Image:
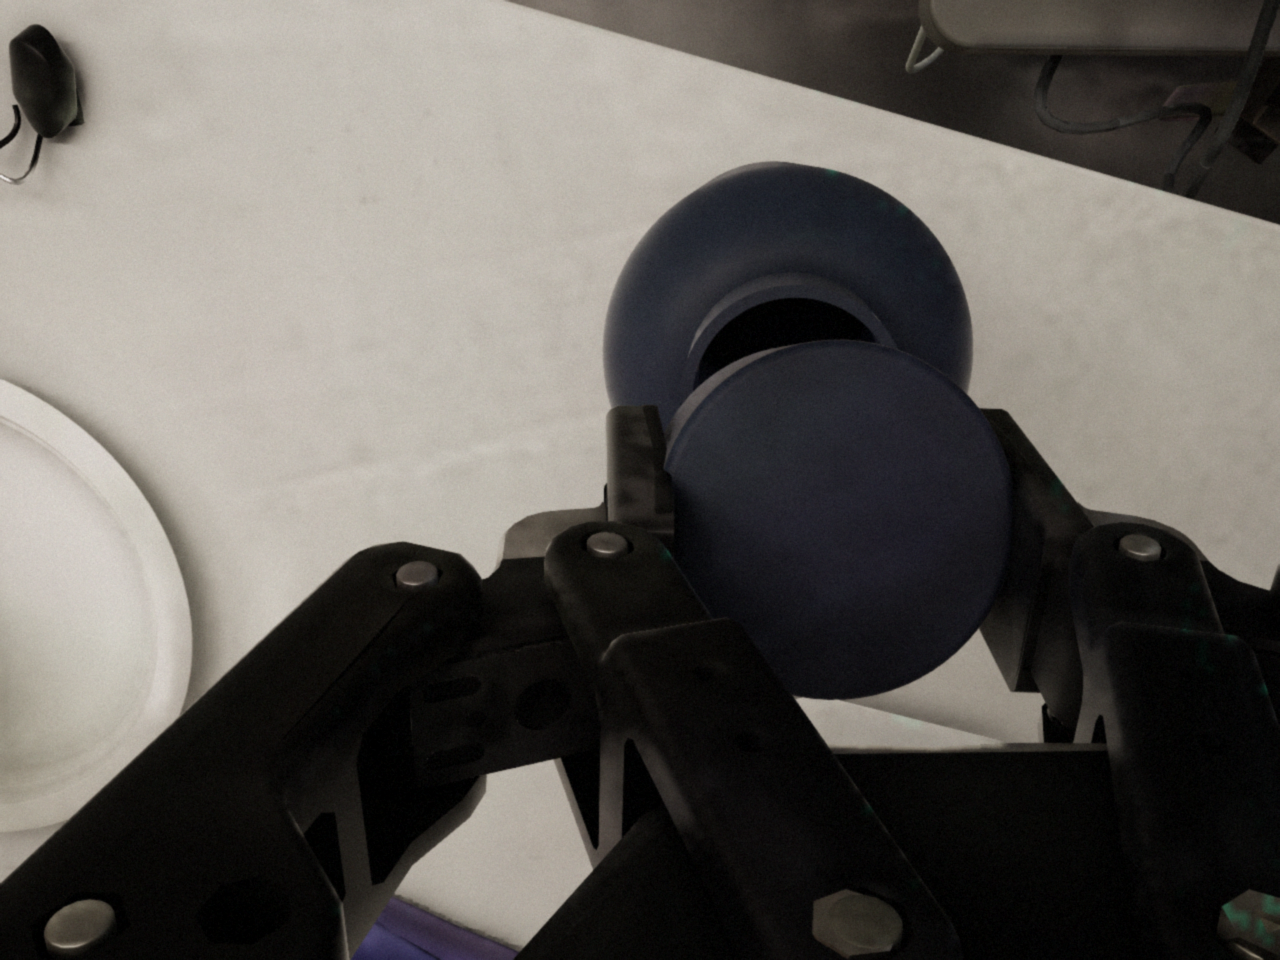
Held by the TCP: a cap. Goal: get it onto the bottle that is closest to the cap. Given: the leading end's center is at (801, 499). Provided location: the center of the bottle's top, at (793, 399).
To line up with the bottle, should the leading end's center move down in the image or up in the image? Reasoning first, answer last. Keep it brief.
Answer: Leading end at (801, 499), bottle at (793, 399)
Gap along the axis ≈ 31.9 mm
Pushed straight on, it lands at (793, 448)
Its miss has a component of 49.4 px down in the image
Scale that way ≈ 6.09 px/mm
Offset = 49.4 / 6.09 = 8.1 mm
Final answer: up
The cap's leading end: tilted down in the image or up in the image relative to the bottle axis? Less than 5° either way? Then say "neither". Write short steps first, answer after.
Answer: Leading end at (801, 499)
20 mm back along its center line: (826, 515)
If it were straight, that would be at (808, 542)
The difference has a component of 26.3 px up in the image
At about 7.85 px/mm, that's 26.3 / 7.85 = 3.4 mm
Its tail end leans asin(3.4 / 20) = 10° that way, so its leading end points down in the image
Final answer: down
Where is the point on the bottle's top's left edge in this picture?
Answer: (678, 397)
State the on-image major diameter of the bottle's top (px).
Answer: 231 px
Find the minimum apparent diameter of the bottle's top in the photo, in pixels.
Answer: 221 px
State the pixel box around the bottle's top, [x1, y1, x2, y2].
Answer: [679, 283, 909, 509]
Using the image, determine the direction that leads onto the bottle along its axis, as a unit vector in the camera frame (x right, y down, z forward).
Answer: [0.08, -0.25, 0.97]
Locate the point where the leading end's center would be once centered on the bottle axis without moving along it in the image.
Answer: (801, 442)
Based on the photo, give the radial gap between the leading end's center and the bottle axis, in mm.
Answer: 8.1 mm
